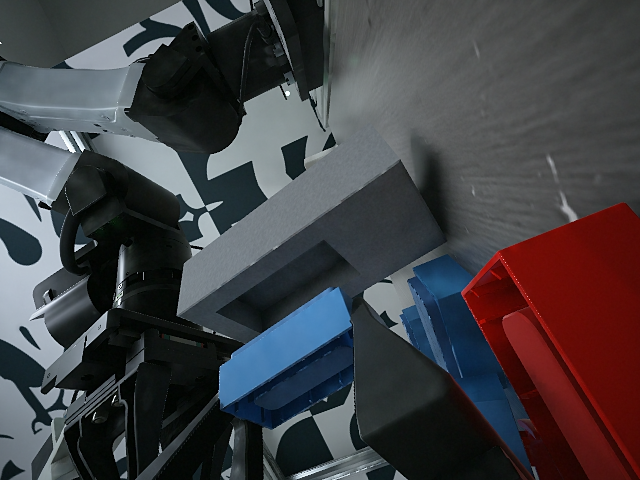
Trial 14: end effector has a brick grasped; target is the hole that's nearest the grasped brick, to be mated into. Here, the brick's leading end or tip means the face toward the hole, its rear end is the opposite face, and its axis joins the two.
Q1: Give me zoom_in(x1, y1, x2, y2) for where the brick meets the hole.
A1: zoom_in(150, 210, 400, 460)
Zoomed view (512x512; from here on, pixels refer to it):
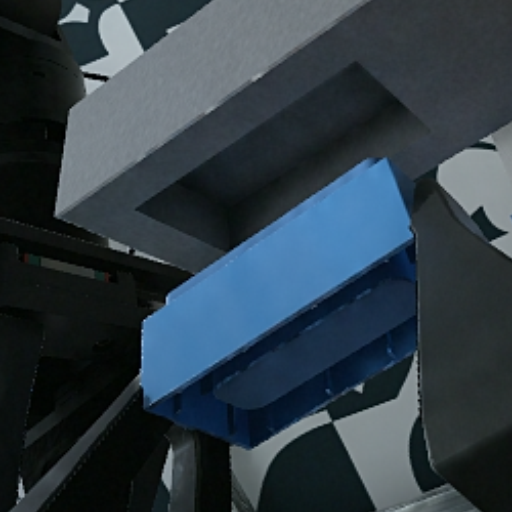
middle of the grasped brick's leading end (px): [301, 253]
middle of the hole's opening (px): [285, 170]
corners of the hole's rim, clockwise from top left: [133, 209], [355, 60], [432, 131], [230, 254]
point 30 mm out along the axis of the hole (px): [305, 284]
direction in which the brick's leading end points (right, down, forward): [-0.22, -0.57, 0.79]
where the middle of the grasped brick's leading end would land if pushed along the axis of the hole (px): [288, 179]

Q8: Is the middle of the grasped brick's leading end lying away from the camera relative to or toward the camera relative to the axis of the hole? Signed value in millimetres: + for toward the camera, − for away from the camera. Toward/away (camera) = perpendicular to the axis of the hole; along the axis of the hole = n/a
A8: -4.0

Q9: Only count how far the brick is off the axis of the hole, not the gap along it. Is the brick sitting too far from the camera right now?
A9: Yes

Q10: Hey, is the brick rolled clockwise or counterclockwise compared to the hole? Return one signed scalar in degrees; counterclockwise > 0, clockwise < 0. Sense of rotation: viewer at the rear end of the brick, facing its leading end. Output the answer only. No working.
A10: -1

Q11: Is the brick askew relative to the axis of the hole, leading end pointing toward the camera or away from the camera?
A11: away

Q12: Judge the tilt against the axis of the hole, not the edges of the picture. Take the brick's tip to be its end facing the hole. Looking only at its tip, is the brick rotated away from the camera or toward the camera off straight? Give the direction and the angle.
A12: Away from the camera, 7°

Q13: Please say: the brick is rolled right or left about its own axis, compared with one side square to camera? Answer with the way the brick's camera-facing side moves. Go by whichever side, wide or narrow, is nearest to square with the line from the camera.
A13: left
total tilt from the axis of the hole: 7 degrees
